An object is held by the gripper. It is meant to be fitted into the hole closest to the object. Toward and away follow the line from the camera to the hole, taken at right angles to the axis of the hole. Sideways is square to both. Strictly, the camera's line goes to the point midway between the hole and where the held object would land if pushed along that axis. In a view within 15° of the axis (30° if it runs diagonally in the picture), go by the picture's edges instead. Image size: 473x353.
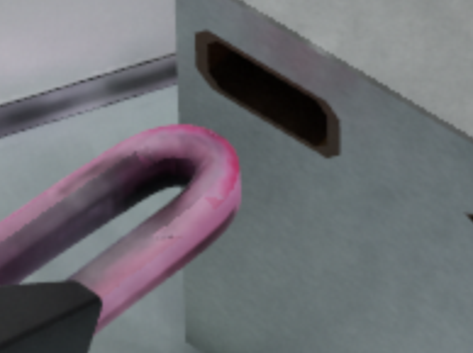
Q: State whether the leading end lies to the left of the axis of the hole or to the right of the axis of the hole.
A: Right
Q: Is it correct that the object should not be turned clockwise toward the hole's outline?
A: No
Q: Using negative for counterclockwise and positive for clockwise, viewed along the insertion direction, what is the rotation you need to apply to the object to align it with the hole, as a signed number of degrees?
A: +5°
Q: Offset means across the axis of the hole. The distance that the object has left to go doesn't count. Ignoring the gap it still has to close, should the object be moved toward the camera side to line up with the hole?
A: Yes
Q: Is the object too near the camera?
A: No
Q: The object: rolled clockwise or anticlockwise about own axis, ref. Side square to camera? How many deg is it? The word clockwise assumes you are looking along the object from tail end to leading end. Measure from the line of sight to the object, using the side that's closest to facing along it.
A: Anticlockwise, 36 degrees
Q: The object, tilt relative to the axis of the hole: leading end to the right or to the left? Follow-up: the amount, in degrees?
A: Right, 7 degrees
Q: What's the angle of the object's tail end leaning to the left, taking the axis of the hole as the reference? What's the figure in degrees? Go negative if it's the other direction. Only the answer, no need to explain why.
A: 7
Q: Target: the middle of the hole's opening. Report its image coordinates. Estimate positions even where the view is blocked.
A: [267, 94]
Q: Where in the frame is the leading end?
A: [222, 149]
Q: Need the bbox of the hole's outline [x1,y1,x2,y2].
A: [207, 41, 327, 146]
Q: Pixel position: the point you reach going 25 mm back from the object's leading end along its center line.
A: [66, 267]
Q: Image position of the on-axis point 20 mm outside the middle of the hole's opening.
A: [159, 203]
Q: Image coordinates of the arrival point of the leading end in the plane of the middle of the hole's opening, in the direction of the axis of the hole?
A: [268, 103]
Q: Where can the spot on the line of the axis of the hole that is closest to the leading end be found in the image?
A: [221, 140]
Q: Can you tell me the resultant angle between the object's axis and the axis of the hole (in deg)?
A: 7 degrees
